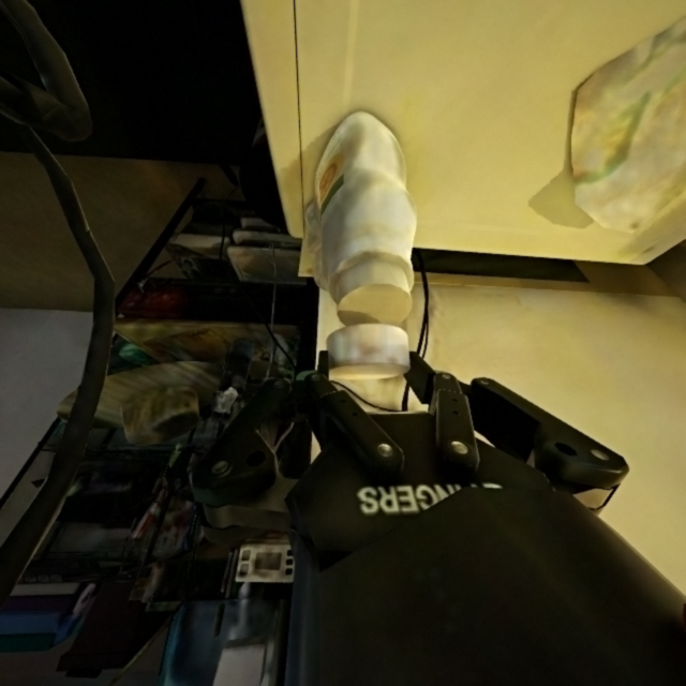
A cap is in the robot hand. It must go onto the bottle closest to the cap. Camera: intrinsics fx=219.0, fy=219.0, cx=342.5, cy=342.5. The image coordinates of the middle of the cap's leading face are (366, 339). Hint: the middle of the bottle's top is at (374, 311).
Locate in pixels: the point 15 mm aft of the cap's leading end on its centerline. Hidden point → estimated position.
(367, 357)

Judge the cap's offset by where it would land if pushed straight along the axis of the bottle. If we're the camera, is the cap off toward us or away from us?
away from us

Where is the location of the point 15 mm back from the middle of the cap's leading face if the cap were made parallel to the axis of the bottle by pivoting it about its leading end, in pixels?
(367, 356)

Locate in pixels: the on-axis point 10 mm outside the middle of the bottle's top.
(375, 322)

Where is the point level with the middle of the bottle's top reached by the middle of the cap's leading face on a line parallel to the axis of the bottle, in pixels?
(364, 324)

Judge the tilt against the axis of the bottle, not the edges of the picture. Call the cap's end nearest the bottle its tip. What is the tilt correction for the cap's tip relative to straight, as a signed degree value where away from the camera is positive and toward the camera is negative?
+12°

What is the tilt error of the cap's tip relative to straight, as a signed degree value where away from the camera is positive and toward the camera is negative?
-12°

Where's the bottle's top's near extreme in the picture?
(371, 283)

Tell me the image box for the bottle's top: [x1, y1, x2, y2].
[337, 284, 411, 332]

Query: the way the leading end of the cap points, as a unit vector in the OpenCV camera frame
[-0.02, -0.94, 0.33]

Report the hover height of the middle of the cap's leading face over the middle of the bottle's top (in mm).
14

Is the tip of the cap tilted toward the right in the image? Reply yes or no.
yes

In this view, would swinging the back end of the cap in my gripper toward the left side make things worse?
Yes

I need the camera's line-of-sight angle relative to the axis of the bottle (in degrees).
51
